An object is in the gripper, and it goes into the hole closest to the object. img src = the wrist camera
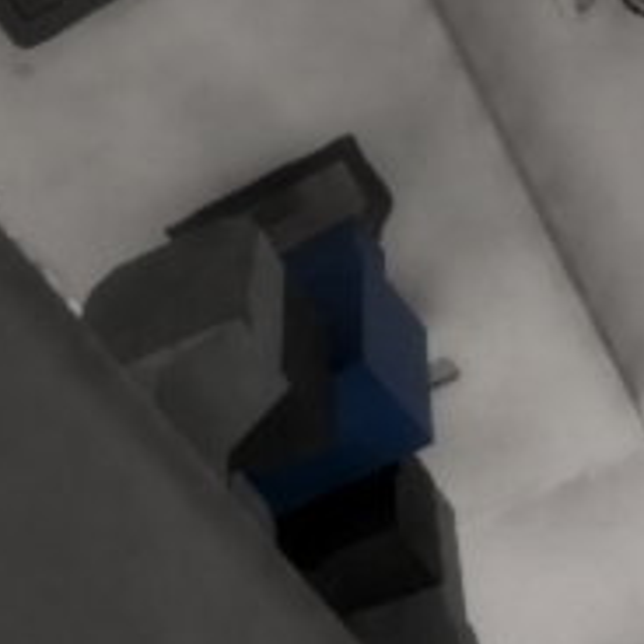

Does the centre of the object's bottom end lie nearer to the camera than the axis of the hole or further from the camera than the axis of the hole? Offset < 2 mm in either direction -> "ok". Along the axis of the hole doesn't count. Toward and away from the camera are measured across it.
Further
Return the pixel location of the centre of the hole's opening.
(289, 231)
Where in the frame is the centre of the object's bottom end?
(309, 274)
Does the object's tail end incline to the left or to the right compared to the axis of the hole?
Left
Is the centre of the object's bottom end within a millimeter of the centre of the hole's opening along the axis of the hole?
No
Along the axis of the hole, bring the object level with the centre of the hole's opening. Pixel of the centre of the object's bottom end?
(307, 250)
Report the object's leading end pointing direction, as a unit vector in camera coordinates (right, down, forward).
[-0.02, -0.65, 0.76]
